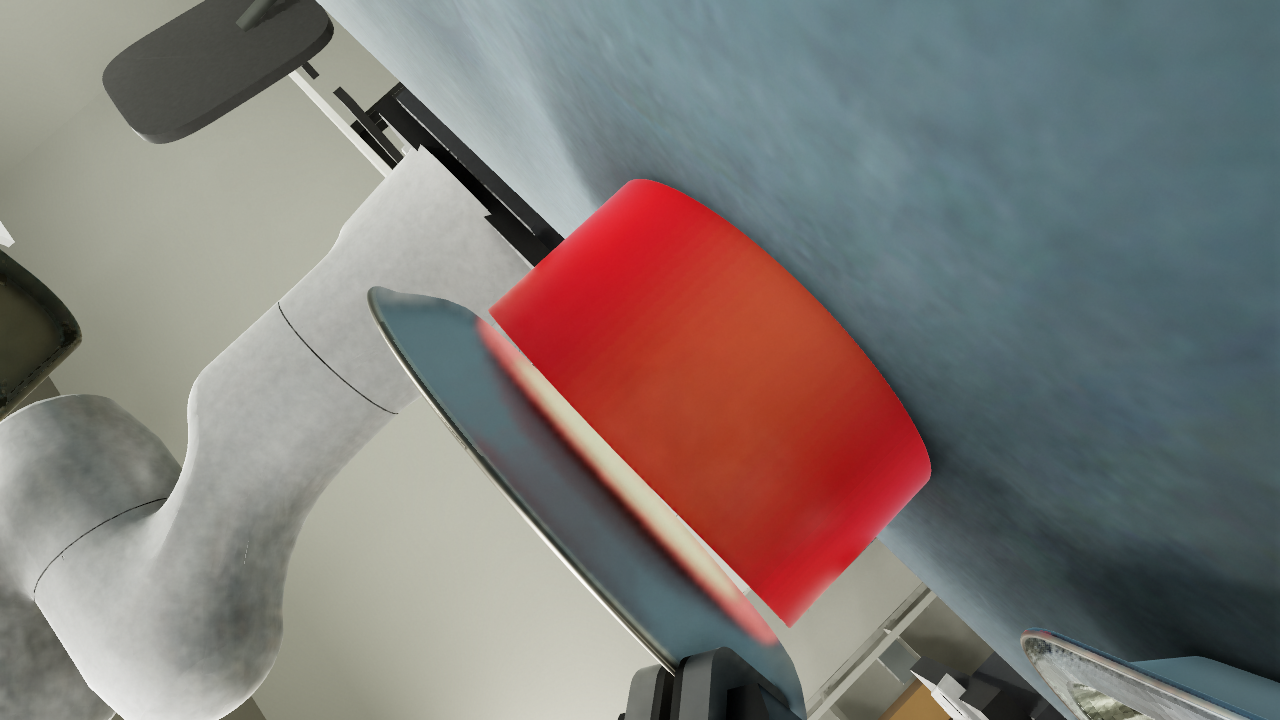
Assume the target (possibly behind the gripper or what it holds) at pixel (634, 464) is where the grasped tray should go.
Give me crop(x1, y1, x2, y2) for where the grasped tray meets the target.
crop(290, 40, 970, 720)
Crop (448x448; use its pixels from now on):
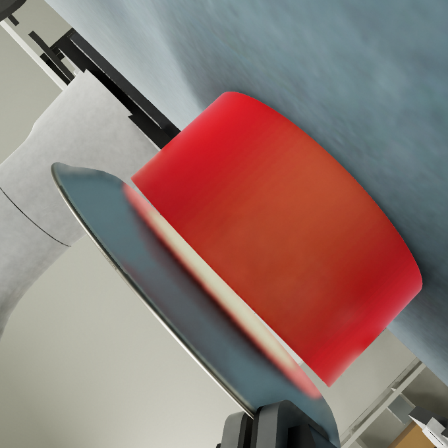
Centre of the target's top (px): (227, 279)
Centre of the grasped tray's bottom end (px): (223, 287)
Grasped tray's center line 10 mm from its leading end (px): (202, 306)
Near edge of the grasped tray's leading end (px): (215, 295)
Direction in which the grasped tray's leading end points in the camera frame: [0.73, -0.68, 0.06]
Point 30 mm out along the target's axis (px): (167, 337)
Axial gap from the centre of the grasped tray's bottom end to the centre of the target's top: 2.7 mm
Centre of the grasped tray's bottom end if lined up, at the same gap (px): (221, 285)
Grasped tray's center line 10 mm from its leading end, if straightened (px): (202, 307)
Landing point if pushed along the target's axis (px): (228, 282)

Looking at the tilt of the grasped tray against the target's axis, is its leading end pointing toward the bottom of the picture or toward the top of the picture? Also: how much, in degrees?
1° down

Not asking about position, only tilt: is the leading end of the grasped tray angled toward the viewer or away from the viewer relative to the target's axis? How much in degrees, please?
1° toward

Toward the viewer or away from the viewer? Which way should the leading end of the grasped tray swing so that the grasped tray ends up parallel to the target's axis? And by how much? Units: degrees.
1° away
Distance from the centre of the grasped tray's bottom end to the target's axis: 6.9 mm
